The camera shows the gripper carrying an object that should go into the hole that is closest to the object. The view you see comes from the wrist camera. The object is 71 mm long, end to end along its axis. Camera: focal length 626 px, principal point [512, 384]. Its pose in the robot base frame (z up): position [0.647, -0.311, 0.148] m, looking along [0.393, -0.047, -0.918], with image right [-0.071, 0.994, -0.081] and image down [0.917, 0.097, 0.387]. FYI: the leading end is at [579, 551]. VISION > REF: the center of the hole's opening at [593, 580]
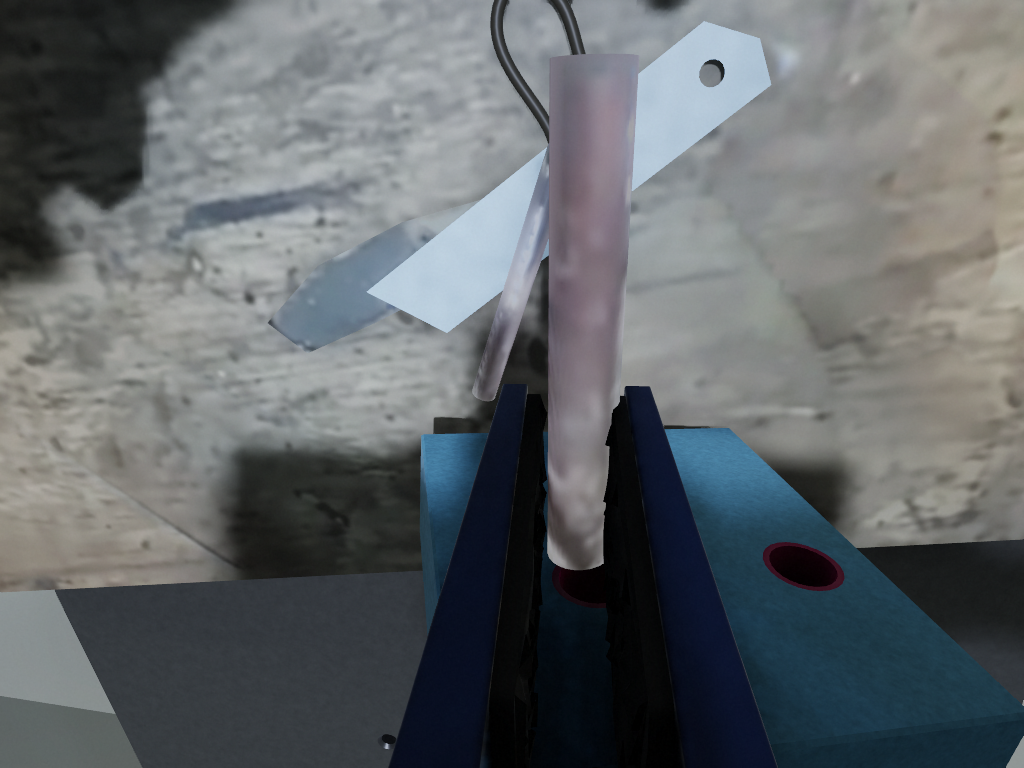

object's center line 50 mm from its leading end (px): [588, 239]
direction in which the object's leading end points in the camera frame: [0.02, 0.91, 0.40]
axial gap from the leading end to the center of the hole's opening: 5.4 mm
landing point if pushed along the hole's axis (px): [575, 577]
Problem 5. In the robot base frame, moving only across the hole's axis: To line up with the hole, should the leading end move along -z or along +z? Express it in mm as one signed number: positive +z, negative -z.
+0.2
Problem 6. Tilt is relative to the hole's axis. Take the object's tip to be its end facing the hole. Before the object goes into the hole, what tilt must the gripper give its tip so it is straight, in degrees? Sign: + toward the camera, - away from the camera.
+2°
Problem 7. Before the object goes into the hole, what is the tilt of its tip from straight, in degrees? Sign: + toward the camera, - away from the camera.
-2°
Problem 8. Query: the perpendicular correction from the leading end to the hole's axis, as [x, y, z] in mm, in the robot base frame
[0.0, 3.0, 0.2]
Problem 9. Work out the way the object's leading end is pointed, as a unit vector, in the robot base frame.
[1.00, 0.09, -0.02]
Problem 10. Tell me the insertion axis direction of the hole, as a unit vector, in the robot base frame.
[1.00, 0.00, 0.00]
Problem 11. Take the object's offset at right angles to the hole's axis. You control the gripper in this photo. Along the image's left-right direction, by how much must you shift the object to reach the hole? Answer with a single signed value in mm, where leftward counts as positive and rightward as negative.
-3.0 mm
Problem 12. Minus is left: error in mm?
-3.0 mm
